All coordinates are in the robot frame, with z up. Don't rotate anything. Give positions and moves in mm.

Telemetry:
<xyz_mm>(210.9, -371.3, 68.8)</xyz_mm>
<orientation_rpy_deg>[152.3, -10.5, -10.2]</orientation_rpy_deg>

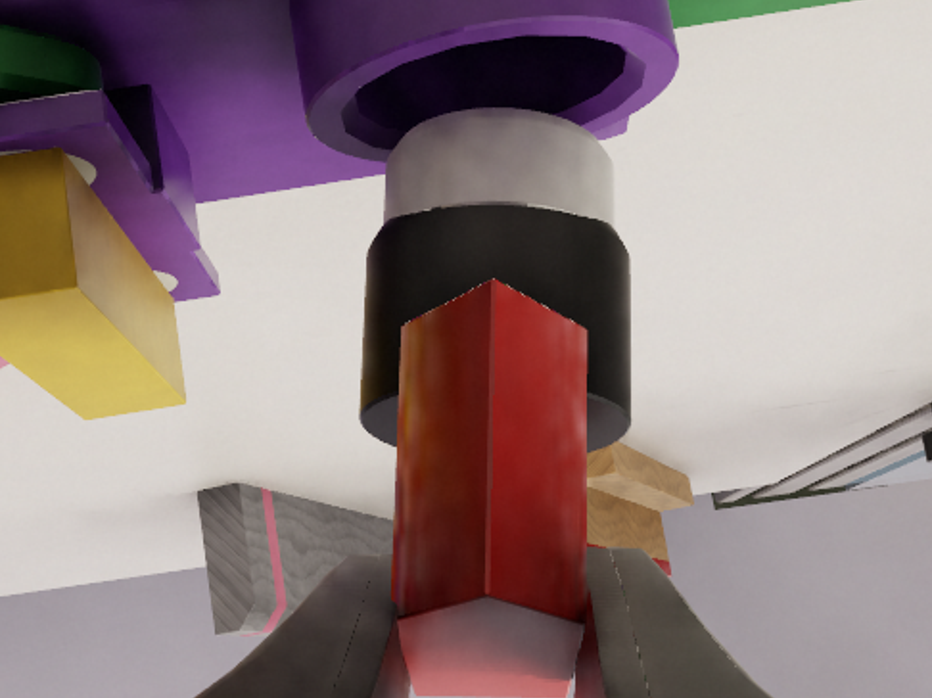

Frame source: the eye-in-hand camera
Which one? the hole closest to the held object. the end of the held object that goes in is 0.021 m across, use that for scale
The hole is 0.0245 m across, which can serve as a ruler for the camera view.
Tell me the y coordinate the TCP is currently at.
-371.3
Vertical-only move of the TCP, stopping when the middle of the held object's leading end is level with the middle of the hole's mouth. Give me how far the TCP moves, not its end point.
(0.0, 0.0, -3.6)
